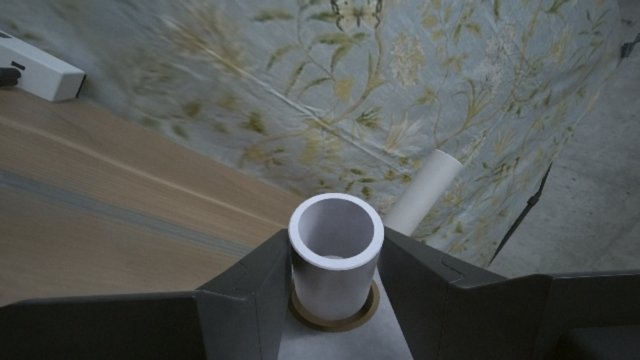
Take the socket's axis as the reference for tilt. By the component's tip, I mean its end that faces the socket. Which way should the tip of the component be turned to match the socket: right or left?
Right
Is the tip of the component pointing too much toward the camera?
No
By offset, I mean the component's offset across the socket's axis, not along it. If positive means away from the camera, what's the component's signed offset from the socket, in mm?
-3 mm
